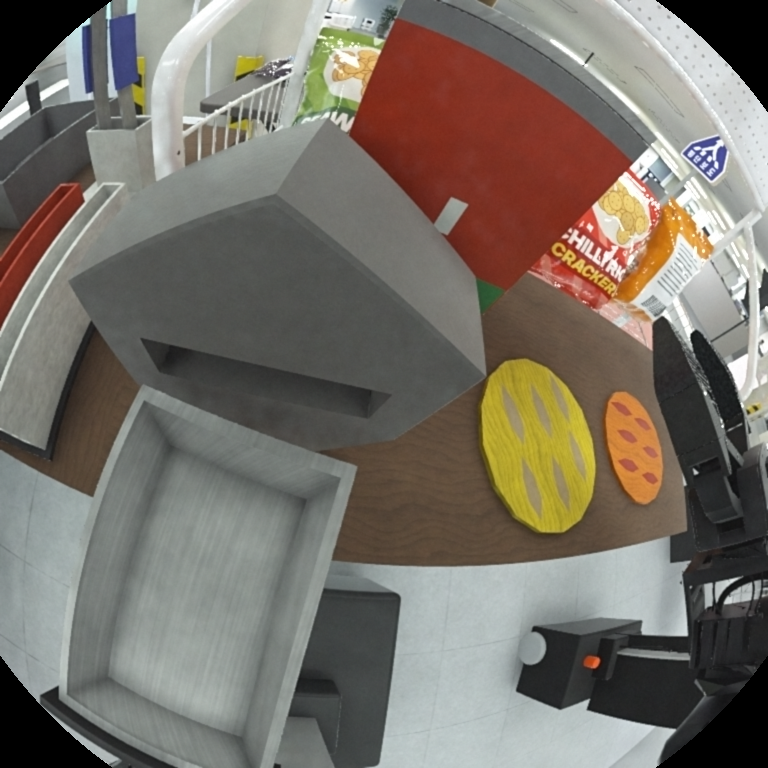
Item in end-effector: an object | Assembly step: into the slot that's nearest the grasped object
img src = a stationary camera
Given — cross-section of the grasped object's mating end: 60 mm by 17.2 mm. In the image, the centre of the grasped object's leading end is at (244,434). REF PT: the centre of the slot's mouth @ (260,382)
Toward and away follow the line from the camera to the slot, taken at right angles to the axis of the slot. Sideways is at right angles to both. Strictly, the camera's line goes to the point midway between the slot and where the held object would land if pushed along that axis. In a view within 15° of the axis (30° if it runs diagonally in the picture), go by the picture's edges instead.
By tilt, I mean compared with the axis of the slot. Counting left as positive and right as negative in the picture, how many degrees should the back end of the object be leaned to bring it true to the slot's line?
-10°

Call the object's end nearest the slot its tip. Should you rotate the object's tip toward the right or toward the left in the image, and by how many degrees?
Toward the left, 10°

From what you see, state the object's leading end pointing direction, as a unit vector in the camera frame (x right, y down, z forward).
[0.24, -0.85, 0.48]

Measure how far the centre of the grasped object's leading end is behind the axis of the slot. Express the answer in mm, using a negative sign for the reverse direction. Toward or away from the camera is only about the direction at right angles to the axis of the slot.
9.6

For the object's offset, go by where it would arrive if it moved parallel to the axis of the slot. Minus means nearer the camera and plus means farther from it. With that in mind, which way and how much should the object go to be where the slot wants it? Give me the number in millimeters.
-9.6 mm

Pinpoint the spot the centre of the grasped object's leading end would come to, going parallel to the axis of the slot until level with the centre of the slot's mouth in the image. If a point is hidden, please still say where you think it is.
(253,394)

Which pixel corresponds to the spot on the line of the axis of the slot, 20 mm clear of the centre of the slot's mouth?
(243,461)

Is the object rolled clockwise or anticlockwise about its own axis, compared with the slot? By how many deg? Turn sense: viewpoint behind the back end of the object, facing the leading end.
6° anticlockwise

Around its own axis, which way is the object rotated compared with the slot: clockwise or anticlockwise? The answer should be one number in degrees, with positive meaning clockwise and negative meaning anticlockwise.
-6
